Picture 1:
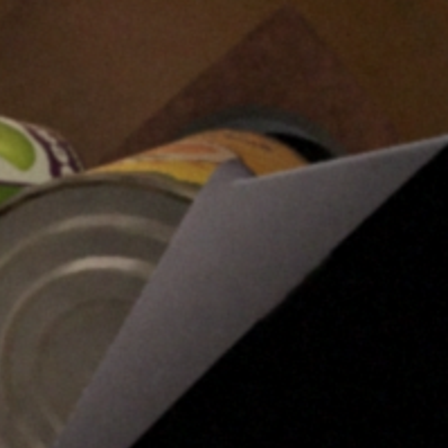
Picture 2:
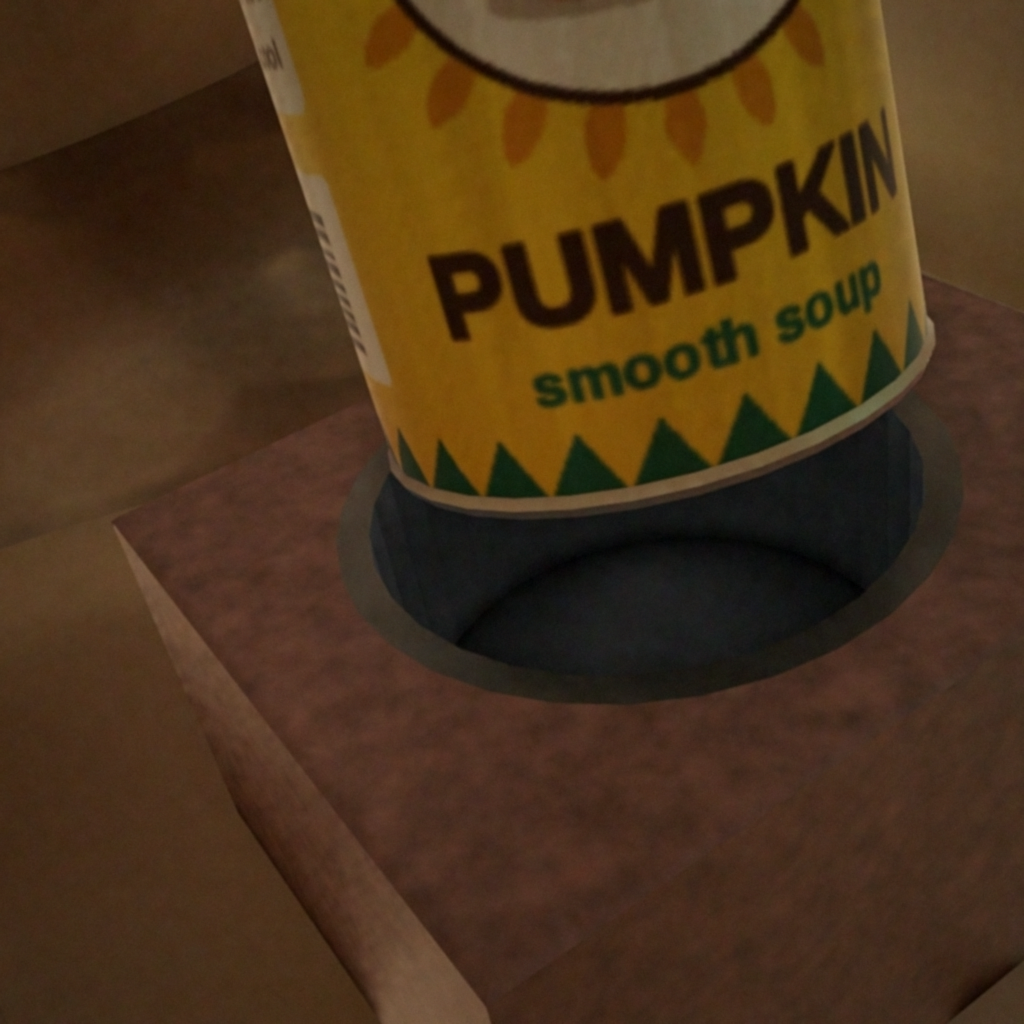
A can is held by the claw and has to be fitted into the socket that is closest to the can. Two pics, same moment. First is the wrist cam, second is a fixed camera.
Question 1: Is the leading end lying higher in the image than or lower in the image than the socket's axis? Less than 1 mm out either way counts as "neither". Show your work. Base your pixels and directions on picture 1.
Leading end at (229, 241), socket at (249, 228)
Gap along the axis ≈ 9.0 mm
Pushed straight in, it lands at (239, 240)
Its miss has a component of 12.3 px down in the image
Scale that way ≈ 3.96 px/mm
Offset = 12.3 / 3.96 = 3.1 mm
Final answer: lower

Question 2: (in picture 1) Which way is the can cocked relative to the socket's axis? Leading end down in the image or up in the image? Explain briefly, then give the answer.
Leading end at (229, 241)
10 mm back along its center line: (222, 251)
If it were straight, that would be at (217, 242)
The difference has a component of 8.4 px down in the image
At about 4.4 px/mm, that's 8.4 / 4.4 = 1.9 mm
Its tail end leans asin(1.9 / 10) = 11° that way, so its leading end points up in the image
Final answer: up
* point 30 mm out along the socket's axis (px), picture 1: (214, 229)
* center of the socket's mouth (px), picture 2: (638, 483)
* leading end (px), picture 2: (652, 390)
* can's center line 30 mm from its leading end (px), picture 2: (580, 88)
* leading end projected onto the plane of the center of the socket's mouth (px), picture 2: (662, 463)

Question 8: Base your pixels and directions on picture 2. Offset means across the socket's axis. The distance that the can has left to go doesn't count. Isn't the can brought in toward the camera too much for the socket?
No
